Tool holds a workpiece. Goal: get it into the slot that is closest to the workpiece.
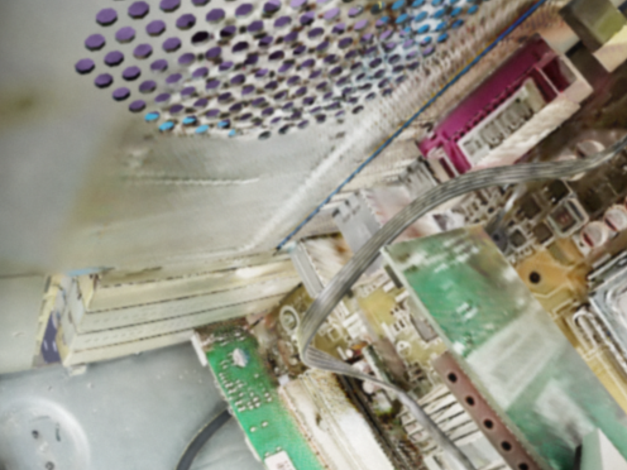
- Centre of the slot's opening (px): (254, 56)
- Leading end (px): (426, 242)
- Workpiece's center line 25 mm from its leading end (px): (486, 324)
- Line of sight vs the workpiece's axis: 79°
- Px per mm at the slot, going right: 3.7
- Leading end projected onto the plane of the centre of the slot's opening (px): (320, 60)
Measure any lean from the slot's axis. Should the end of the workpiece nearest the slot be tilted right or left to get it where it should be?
right
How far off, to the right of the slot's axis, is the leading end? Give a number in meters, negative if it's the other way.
0.016
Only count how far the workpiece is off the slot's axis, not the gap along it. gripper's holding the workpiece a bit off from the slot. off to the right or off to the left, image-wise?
to the right
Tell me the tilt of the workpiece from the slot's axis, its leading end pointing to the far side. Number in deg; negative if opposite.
1
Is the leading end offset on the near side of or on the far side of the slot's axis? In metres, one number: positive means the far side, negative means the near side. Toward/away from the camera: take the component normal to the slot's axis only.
0.016
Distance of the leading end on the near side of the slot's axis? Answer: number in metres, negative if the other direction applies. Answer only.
-0.016
